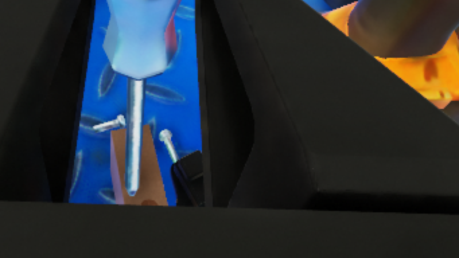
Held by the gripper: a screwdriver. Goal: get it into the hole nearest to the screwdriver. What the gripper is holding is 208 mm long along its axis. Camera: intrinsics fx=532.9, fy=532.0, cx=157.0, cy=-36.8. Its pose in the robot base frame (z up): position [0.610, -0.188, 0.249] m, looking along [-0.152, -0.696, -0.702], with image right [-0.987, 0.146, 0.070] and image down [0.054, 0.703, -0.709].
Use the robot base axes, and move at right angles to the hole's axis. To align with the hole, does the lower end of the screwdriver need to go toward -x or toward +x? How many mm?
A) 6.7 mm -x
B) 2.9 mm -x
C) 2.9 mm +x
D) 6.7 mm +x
A

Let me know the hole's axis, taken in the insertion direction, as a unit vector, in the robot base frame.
[0.00, 0.00, -1.00]

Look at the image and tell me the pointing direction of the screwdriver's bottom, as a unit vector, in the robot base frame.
[-0.01, 0.00, -1.00]

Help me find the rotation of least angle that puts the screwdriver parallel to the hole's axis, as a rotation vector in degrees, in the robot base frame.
[0, 0, 0]

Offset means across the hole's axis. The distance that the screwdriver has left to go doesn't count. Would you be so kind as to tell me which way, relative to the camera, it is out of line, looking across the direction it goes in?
Away from the camera

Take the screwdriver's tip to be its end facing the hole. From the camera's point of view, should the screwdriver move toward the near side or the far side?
Toward the near side.

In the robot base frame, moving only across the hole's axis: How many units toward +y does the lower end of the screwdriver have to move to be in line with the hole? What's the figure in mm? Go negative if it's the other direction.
5.8

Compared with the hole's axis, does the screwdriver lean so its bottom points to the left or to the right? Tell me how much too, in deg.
0°

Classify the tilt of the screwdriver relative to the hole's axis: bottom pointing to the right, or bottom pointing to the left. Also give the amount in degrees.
0°
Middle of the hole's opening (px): [149, 206]
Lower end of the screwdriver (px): [131, 193]
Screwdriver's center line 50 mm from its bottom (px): [135, 135]
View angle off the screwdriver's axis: 22°
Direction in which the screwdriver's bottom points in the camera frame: [-0.06, 0.71, 0.70]
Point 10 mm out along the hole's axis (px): [151, 196]
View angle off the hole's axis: 21°
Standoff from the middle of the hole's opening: 0.1 mm
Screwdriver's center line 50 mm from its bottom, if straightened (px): [136, 134]
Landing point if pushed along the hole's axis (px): [131, 194]
